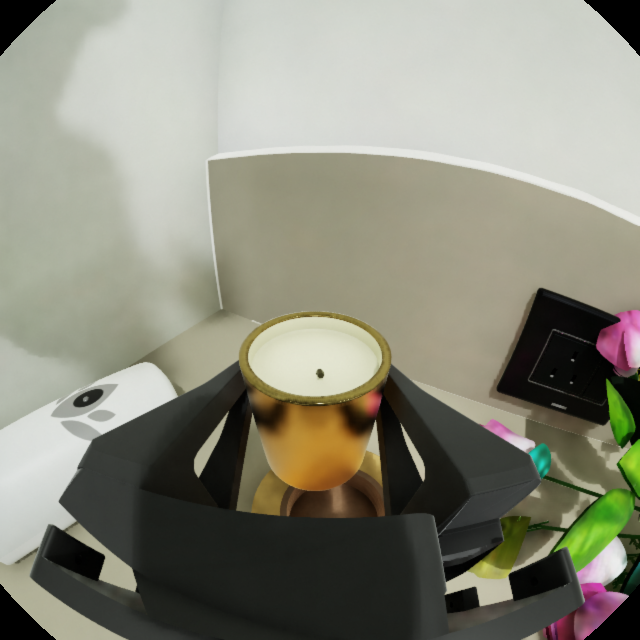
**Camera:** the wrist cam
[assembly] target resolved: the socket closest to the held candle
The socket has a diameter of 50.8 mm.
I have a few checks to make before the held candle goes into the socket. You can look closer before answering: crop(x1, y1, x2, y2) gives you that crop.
crop(170, 260, 550, 640)
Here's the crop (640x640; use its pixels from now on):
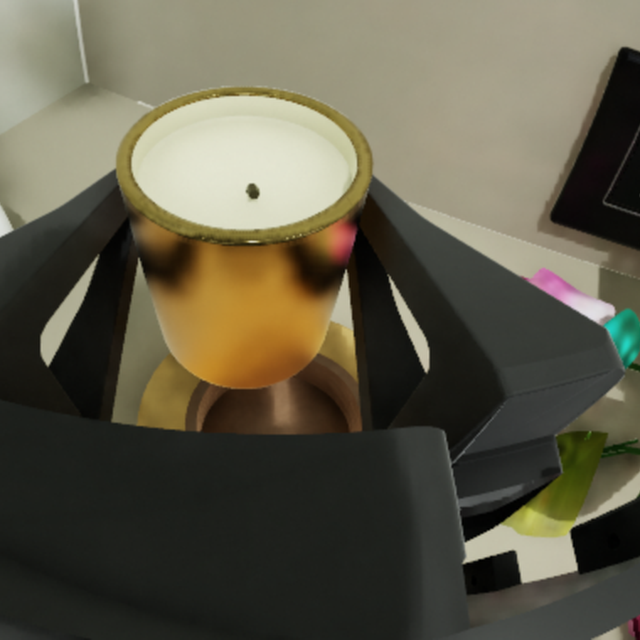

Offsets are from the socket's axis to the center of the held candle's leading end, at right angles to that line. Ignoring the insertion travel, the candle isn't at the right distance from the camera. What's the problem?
It's too far from the camera.

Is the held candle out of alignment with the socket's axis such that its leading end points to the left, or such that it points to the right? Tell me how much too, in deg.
Right, 1 degree
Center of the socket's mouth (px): x=279, y=421
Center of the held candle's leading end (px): x=244, y=320
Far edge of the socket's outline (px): x=284, y=353
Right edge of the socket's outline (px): x=361, y=424
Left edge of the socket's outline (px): x=197, y=413
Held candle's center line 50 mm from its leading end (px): x=244, y=192
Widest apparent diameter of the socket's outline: 165 px
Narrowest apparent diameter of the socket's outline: 143 px
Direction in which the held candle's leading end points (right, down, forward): [-0.01, 0.86, 0.51]
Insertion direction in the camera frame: [-0.03, 0.85, 0.52]
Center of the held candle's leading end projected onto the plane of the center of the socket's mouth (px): x=243, y=363
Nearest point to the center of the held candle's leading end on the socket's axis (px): x=287, y=386
